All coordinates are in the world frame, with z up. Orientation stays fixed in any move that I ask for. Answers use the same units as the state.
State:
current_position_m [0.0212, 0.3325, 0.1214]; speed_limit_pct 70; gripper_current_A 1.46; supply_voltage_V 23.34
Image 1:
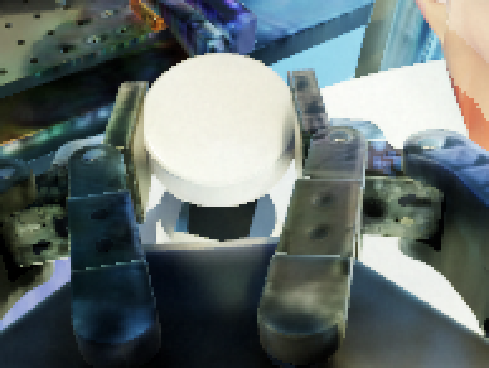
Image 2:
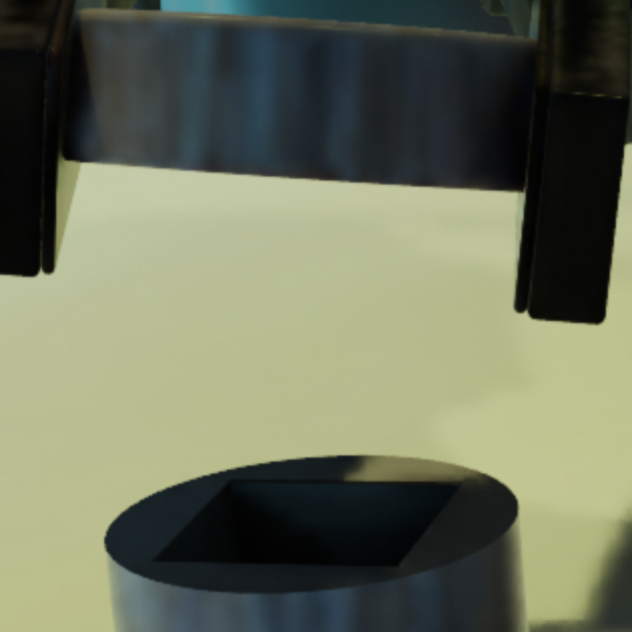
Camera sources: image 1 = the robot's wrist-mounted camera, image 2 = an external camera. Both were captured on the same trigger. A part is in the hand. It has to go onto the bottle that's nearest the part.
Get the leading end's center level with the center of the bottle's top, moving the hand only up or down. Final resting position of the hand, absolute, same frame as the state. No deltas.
[0.0212, 0.3325, 0.0916]

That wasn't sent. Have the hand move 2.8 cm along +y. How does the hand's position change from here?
[0.0000, 0.0280, 0.0000]
